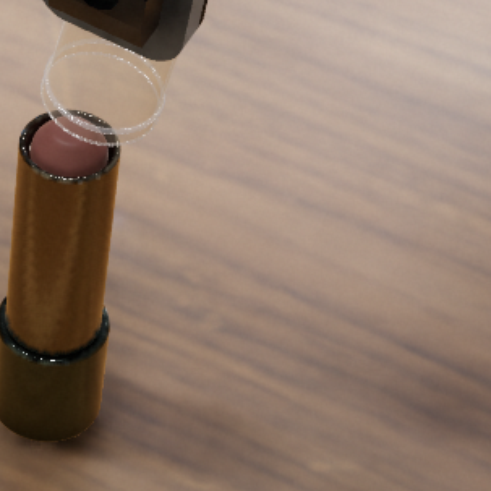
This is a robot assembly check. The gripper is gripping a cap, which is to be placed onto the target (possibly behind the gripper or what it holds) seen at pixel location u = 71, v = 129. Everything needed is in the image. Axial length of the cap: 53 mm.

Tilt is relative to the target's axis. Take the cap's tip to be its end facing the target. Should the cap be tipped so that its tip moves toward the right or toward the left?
Its tip should move toward the right.

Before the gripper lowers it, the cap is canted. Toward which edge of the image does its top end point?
Right

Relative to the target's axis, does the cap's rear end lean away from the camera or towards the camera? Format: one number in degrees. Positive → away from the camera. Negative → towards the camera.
-3

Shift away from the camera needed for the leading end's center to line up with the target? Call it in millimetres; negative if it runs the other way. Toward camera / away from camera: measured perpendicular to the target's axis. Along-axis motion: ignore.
-5.1
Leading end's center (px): (100, 99)
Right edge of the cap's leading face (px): (160, 111)
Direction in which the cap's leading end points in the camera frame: [-0.22, 0.63, 0.75]
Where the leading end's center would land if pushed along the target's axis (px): (99, 107)
